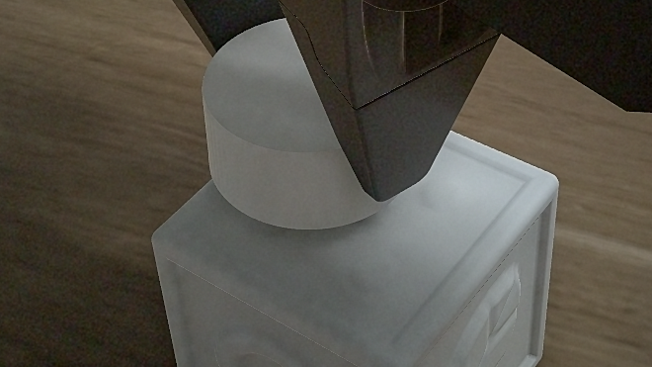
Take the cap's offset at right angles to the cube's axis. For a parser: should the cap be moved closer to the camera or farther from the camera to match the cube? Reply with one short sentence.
It should be moved closer to the camera.
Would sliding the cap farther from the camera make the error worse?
Yes
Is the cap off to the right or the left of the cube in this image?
The left
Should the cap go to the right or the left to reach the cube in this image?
The right
